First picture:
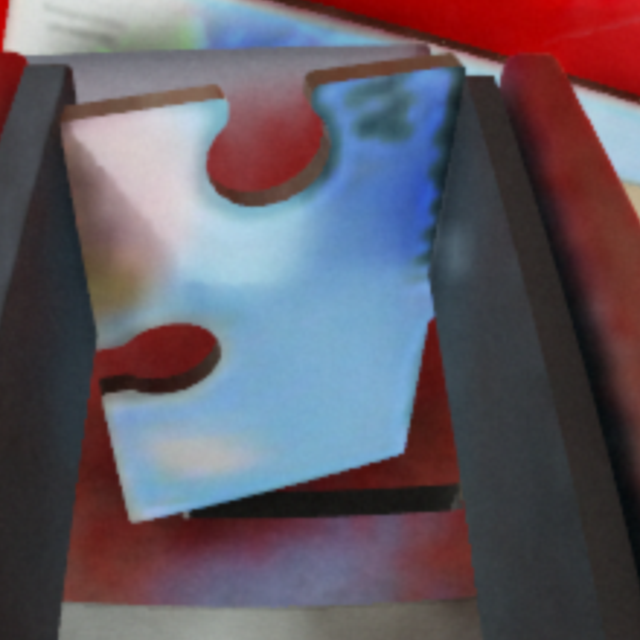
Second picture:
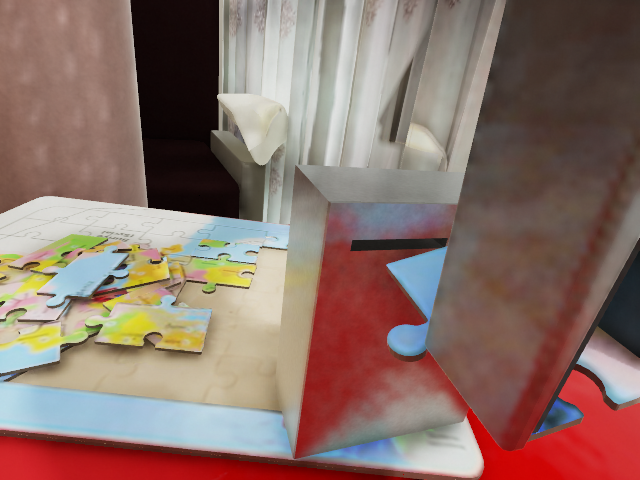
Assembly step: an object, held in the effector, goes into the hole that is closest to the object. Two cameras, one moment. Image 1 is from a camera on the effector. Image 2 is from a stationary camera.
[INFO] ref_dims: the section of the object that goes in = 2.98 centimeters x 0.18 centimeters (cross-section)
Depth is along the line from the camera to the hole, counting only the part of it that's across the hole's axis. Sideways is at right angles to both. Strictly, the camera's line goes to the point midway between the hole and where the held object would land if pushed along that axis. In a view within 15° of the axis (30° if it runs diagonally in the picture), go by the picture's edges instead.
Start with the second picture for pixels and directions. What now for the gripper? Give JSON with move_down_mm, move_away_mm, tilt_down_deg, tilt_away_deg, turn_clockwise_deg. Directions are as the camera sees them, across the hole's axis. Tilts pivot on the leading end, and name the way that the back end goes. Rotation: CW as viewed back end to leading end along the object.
{"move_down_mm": 4.9, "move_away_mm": -4.1, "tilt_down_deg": -5, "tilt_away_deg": 0, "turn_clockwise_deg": 16}
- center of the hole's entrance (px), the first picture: (322, 503)
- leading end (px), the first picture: (265, 487)
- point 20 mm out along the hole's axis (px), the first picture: (325, 411)
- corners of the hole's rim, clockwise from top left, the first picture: (183, 492), (458, 483), (462, 509), (182, 518)
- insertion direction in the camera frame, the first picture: [0.03, 0.76, 0.64]
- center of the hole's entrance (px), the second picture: (401, 244)
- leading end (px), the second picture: (435, 250)
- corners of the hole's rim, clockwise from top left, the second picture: (352, 240), (447, 237), (444, 248), (350, 251)
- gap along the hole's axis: 7 mm
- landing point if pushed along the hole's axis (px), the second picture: (420, 239)
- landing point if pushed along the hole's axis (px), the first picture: (267, 517)
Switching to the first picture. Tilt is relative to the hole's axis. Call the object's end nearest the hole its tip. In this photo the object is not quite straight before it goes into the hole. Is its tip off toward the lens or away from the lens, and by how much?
Toward the lens, 4°
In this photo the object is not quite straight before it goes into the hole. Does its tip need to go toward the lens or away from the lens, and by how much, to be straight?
Away from the lens, 4°
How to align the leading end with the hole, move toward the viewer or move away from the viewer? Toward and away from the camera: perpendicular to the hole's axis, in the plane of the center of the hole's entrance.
away
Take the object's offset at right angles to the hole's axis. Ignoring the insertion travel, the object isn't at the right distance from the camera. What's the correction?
Move it farther from the camera.
